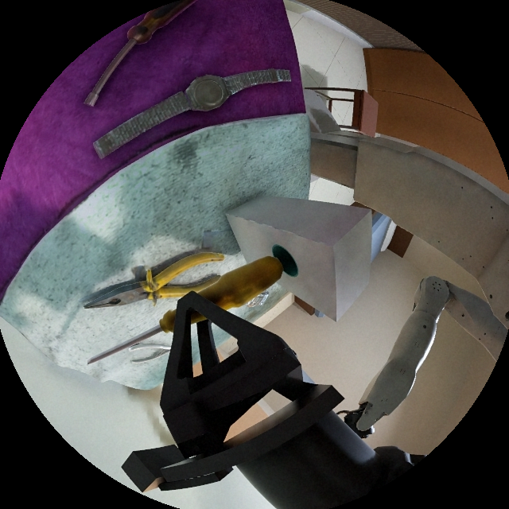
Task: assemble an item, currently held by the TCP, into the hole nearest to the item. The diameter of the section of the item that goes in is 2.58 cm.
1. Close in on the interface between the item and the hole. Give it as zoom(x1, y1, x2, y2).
zoom(210, 200, 340, 330)
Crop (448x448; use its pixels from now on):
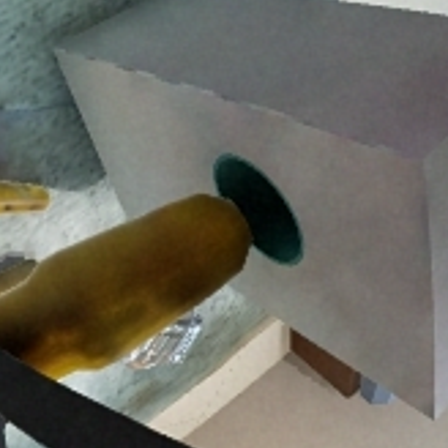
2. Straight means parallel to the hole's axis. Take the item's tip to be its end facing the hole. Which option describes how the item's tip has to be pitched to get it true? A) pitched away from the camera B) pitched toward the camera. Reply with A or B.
A
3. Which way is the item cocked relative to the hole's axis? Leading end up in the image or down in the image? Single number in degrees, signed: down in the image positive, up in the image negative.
6
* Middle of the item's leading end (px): (240, 220)
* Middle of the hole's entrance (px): (256, 211)
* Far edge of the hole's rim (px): (237, 225)
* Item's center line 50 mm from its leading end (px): (33, 335)
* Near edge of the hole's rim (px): (279, 194)
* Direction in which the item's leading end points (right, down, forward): [0.87, -0.48, 0.12]
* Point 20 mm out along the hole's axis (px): (185, 264)
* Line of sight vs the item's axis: 78 deg
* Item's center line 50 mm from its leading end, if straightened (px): (45, 359)
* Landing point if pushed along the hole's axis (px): (254, 209)
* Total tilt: 13 deg
